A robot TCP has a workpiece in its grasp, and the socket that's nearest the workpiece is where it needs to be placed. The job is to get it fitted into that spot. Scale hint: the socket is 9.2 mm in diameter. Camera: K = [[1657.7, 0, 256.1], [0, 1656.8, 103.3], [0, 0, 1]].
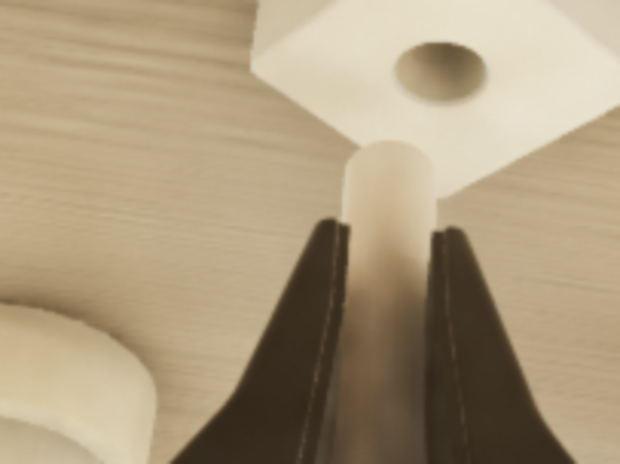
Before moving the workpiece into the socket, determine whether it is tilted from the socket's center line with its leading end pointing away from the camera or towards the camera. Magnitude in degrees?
Away, 11 degrees
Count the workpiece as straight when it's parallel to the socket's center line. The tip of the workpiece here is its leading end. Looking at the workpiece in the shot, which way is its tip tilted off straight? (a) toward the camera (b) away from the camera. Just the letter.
b
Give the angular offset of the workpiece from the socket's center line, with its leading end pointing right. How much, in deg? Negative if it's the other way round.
-1
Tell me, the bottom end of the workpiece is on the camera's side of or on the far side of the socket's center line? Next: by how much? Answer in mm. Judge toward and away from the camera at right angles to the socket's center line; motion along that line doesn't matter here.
Far side, 3.5 mm
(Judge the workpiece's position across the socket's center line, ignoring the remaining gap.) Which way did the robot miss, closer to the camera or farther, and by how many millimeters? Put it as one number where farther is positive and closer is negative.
+3.5 mm
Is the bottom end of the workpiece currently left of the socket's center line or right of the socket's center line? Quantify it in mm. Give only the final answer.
Left, 4.5 mm
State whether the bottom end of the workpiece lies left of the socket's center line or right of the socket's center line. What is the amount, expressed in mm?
Left, 4.5 mm
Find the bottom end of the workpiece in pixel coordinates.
(390, 173)
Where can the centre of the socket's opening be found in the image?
(440, 77)
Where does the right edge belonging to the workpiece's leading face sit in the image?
(436, 175)
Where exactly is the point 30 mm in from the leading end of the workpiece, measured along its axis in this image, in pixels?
(380, 399)
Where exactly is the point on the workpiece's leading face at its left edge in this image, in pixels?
(345, 171)
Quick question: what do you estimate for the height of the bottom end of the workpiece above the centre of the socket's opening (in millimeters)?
10.0 mm
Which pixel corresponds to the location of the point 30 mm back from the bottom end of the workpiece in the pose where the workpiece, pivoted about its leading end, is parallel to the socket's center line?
(373, 439)
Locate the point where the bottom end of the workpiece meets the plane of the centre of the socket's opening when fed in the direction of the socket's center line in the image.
(395, 98)
